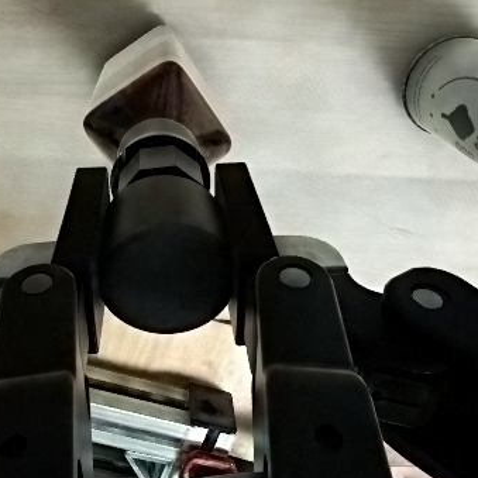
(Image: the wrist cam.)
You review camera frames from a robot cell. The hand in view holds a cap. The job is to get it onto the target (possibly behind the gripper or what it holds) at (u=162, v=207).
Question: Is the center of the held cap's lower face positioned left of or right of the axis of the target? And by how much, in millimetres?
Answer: 0.2 mm right

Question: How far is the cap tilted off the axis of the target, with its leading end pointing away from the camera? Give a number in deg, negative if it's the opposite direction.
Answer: -7.4

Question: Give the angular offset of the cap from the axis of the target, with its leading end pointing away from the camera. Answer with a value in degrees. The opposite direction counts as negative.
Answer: -7.4
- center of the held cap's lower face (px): [164, 227]
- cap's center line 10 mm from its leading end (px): [165, 256]
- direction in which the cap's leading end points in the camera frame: [-0.02, -0.44, 0.90]
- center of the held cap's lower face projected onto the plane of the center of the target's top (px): [163, 207]
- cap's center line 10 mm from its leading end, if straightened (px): [165, 251]
